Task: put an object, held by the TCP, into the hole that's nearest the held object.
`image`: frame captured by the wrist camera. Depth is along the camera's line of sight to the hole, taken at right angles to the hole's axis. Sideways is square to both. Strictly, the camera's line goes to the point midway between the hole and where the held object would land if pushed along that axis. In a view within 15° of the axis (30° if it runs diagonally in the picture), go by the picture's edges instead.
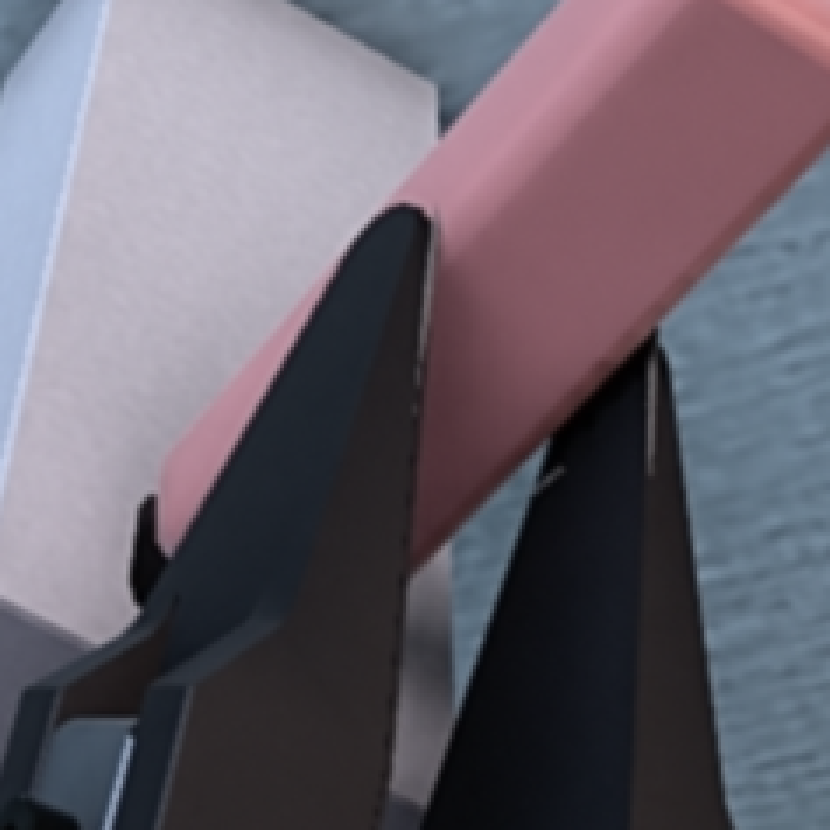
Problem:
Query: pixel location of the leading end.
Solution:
(237, 568)
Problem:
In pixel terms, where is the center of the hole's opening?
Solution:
(246, 600)
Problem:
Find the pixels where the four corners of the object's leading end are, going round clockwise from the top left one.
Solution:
(146, 475), (321, 569), (331, 665), (145, 567)
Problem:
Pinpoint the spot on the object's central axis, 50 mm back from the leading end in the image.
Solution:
(704, 60)
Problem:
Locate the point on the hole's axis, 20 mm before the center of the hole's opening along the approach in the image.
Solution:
(407, 431)
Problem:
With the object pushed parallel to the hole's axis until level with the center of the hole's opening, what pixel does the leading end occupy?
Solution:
(225, 581)
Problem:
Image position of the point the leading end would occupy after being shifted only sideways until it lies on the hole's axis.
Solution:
(258, 587)
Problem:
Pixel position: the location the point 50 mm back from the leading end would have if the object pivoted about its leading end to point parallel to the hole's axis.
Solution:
(685, 91)
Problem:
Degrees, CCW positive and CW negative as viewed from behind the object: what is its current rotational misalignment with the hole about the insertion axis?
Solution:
2°
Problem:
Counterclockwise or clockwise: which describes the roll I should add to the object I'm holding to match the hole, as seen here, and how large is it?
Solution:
Clockwise, 2°.
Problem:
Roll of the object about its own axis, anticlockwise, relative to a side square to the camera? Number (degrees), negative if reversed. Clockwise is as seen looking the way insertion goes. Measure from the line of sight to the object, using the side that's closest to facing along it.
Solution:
30
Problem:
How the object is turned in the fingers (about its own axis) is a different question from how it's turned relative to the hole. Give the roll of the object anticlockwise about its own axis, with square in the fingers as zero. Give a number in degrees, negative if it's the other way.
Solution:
-5
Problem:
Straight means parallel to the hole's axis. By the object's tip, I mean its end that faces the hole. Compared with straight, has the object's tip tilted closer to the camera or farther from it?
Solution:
Closer to the camera.
